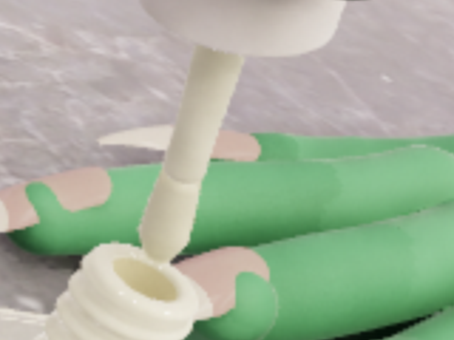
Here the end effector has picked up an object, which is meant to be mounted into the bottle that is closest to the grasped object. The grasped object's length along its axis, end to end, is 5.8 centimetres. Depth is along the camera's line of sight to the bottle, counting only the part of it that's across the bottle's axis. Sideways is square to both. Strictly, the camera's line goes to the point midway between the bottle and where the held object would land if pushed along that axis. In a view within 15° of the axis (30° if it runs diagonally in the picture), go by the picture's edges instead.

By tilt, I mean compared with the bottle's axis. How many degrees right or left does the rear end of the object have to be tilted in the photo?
13° right.

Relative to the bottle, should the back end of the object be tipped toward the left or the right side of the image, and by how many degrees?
Toward the right side, 13 degrees

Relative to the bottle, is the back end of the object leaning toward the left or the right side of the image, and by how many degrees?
Toward the left side, 13 degrees

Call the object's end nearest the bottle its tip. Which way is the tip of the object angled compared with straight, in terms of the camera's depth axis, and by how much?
Away from the camera, 12°
